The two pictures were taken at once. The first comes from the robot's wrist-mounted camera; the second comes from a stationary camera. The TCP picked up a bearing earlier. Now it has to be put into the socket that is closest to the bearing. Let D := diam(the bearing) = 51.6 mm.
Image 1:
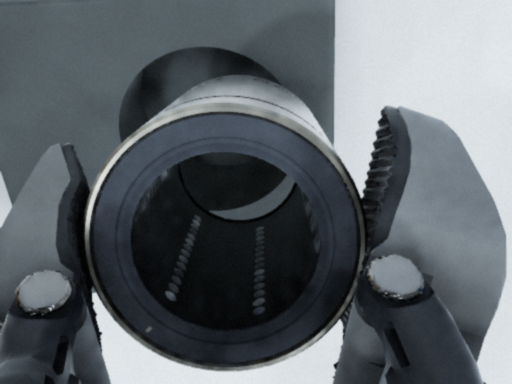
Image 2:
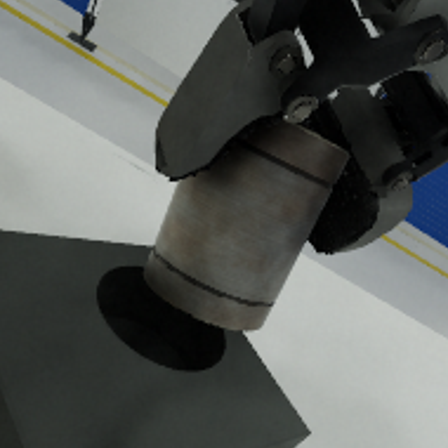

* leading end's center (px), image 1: x=239, y=163
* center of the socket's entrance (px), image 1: x=208, y=135
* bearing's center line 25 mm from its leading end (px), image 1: x=235, y=184
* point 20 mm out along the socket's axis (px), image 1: x=199, y=166
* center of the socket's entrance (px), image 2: x=165, y=315
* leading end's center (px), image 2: x=204, y=297
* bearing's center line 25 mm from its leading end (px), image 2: x=230, y=240
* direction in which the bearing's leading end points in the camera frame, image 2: [-0.41, 0.83, 0.38]
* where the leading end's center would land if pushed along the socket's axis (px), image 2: x=188, y=320
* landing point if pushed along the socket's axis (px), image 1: x=242, y=142

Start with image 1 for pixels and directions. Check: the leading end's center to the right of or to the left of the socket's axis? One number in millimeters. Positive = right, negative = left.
11

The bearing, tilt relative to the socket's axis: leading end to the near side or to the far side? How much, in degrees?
17° to the far side
